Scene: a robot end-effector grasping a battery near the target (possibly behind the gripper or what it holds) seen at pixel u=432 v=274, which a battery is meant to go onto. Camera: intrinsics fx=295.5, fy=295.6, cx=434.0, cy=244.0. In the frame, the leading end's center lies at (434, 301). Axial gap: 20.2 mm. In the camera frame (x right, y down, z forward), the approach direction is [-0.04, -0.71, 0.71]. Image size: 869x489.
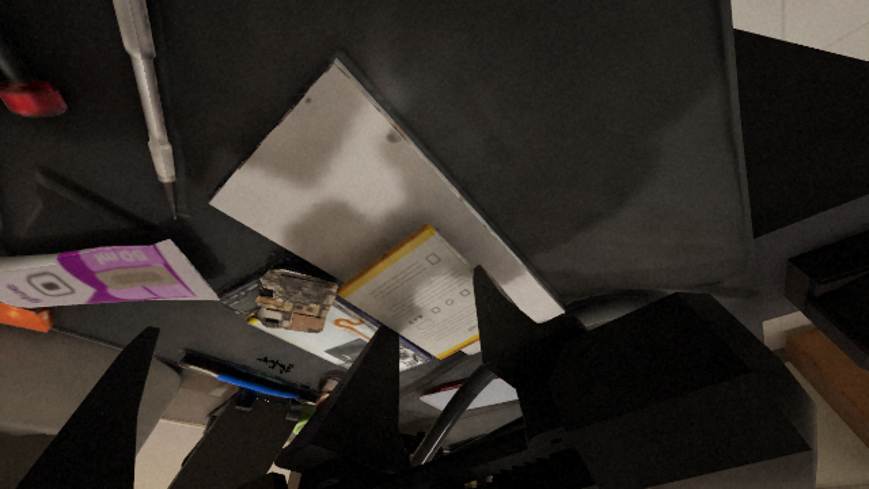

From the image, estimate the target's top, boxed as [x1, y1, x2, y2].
[216, 79, 562, 351]
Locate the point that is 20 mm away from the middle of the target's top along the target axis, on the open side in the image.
(433, 301)
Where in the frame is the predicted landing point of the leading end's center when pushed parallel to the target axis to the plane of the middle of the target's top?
(433, 274)
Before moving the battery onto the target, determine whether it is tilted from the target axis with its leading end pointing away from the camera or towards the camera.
Away
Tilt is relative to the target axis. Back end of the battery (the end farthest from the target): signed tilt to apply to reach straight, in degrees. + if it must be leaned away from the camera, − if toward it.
7°
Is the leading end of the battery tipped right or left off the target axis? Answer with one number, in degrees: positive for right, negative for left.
-1
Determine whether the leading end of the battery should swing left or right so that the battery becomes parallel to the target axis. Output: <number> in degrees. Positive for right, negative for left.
1
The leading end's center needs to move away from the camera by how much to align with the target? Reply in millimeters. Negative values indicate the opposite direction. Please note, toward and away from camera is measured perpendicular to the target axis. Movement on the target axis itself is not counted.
0.5
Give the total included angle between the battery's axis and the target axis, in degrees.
7
